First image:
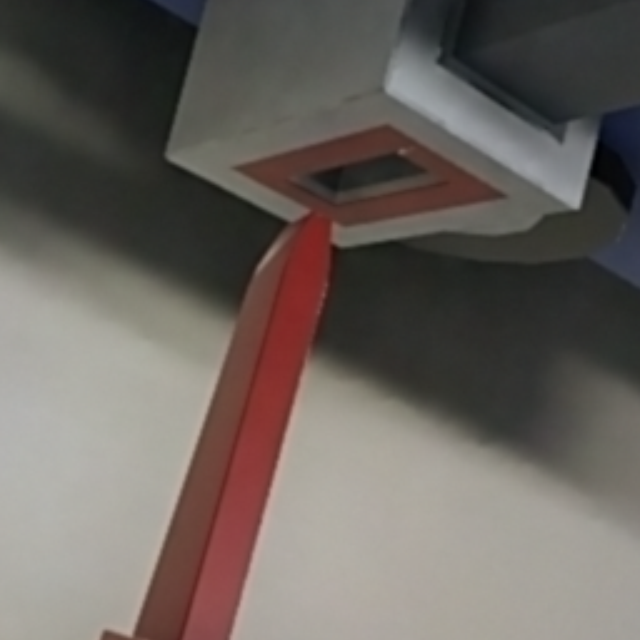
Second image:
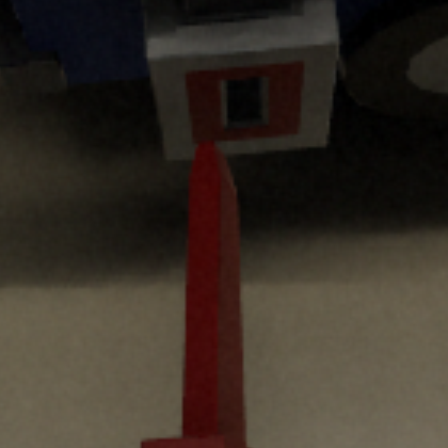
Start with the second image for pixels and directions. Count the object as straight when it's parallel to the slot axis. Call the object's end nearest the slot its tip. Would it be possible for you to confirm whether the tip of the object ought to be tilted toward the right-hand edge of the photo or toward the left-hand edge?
It ought to be tilted toward the left-hand edge.

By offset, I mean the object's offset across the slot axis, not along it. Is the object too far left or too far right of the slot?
left

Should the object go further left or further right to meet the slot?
right

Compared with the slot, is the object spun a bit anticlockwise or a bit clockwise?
anticlockwise

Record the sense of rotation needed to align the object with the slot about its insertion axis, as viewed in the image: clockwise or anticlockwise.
clockwise
